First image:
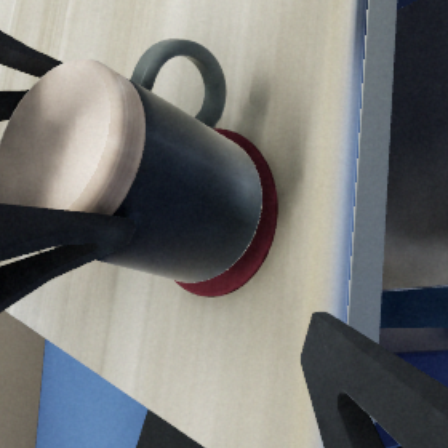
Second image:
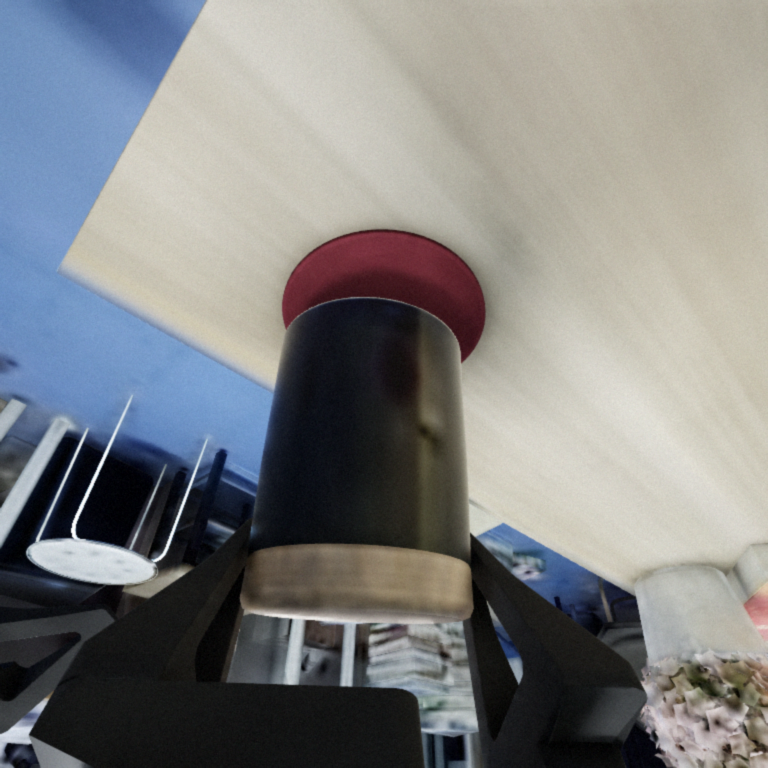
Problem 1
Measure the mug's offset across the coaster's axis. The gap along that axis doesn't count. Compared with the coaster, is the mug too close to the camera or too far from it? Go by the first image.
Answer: Too close
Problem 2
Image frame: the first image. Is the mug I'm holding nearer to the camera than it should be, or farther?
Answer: It's nearer than it should be.
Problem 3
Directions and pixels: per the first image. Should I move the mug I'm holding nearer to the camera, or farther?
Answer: I should move it farther.
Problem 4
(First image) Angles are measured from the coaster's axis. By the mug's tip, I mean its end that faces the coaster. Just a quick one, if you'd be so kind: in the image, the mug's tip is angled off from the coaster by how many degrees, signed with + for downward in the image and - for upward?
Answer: +7.9°
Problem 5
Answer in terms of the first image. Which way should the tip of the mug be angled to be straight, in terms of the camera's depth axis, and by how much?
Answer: Toward the camera, 8.4°
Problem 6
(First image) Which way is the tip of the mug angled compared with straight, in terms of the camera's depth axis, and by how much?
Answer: Away from the camera, 8.4°
